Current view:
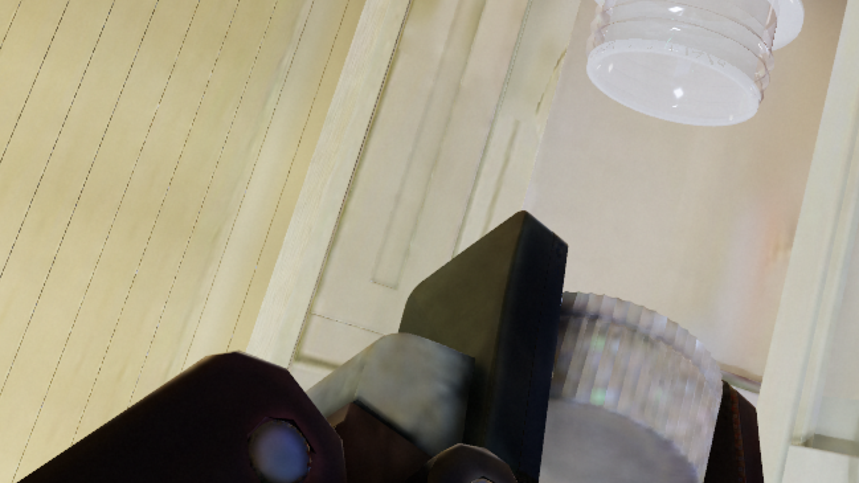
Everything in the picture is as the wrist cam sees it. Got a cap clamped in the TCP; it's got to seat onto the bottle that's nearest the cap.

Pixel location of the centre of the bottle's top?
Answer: (671, 90)
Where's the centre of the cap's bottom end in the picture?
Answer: (606, 364)
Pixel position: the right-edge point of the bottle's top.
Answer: (757, 112)
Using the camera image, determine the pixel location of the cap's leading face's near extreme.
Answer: (625, 296)
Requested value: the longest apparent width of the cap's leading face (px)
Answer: 237
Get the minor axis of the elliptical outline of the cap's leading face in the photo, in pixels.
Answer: 128
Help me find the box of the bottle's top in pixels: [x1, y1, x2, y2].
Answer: [586, 47, 758, 126]
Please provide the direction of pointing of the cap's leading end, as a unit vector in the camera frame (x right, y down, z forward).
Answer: [0.21, -0.73, 0.65]
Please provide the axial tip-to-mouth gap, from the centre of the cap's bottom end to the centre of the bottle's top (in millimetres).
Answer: 40
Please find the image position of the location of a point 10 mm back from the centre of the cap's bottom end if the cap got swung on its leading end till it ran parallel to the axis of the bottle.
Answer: (586, 441)
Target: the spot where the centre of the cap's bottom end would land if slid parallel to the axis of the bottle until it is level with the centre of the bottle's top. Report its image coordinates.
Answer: (678, 82)
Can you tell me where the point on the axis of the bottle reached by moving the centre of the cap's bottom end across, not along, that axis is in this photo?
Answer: (599, 365)
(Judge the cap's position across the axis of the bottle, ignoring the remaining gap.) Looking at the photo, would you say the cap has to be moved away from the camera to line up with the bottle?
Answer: Yes
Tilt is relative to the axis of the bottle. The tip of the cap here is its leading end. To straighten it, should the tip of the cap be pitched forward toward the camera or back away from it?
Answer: The tip should be pitched forward toward the camera.
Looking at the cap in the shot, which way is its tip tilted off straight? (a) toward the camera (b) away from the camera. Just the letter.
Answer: b
